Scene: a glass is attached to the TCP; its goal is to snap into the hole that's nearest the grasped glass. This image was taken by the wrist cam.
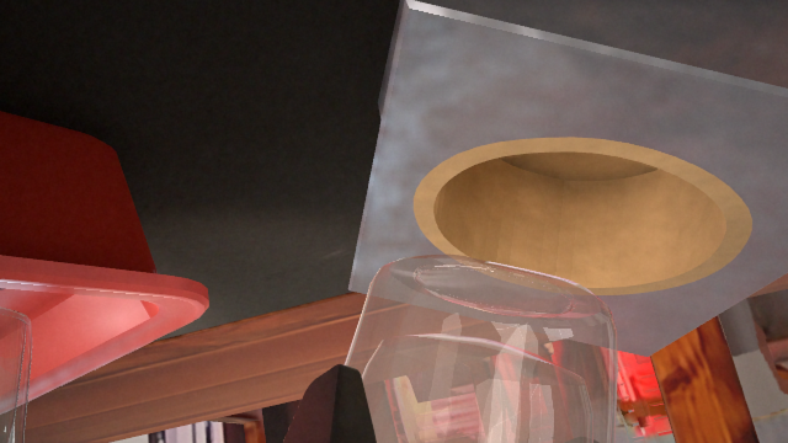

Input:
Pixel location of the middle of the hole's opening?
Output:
(571, 230)
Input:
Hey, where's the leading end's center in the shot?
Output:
(494, 287)
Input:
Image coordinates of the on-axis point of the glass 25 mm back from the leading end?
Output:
(470, 419)
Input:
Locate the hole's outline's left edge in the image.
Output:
(431, 215)
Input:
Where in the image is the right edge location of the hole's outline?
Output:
(721, 246)
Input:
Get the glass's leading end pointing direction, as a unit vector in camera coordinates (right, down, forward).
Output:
[0.21, -0.92, 0.32]
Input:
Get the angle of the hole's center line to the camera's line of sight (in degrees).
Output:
62°
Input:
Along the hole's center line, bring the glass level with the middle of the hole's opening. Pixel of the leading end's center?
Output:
(503, 221)
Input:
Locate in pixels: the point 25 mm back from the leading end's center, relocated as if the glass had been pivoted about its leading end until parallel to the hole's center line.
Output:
(476, 417)
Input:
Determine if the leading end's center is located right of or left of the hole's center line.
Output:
left
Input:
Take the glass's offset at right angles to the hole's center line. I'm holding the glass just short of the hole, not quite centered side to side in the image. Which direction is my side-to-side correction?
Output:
Rightward.
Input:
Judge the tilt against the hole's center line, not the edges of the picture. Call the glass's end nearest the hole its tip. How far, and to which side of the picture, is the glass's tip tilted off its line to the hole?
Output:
3° to the right
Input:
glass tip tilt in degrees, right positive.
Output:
3
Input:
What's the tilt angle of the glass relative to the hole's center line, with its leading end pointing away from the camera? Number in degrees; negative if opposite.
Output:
-8
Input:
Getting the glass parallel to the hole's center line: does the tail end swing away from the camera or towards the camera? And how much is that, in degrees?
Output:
towards, 8°
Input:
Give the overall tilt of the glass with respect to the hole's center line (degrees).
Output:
8°
